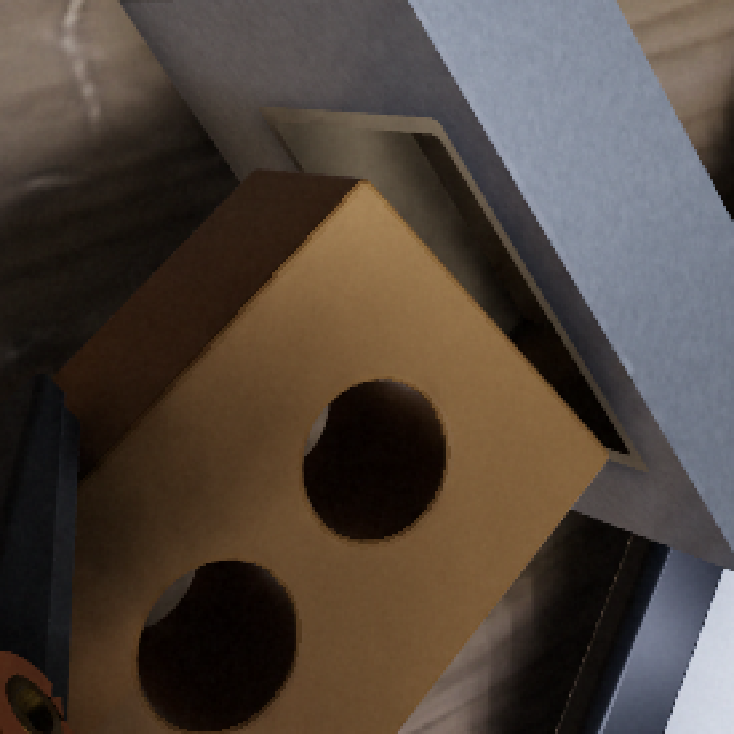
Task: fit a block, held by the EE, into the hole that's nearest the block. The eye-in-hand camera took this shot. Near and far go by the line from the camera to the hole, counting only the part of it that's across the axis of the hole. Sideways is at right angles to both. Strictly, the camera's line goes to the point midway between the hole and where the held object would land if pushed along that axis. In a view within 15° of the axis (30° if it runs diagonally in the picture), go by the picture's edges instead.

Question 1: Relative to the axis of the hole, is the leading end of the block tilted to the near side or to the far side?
Near side
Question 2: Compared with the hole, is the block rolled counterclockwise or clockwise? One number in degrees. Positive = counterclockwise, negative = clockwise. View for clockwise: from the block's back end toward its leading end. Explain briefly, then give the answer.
Across its leading end, its midline runs from (307, 168) to (540, 428)
Matched to the hole, that would run from (318, 170) to (528, 423)
So it's rolled about 7° counterclockwise
Final answer: 7
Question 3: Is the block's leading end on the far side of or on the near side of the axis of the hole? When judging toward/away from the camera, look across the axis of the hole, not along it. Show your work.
Leading end at (428, 303), hole at (446, 283)
Gap along the axis ≈ 6.1 mm
Pushed straight in, it lands at (457, 274)
Its miss has a component of 14.4 px to the near side
Scale that way ≈ 2.74 px/mm
Offset = 14.4 / 2.74 = 5.3 mm
Final answer: Near side
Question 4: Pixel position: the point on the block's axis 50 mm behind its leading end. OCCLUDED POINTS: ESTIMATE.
(172, 597)
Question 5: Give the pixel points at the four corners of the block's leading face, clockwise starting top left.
(257, 163), (366, 173), (615, 455), (477, 405)
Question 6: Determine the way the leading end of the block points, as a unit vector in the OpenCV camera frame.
[0.64, -0.68, 0.36]
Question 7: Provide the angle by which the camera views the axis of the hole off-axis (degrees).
68°
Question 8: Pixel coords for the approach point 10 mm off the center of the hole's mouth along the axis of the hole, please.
(399, 330)
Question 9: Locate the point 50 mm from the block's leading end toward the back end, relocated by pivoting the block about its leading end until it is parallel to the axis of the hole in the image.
(159, 578)
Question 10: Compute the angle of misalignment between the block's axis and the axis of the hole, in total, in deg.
8°
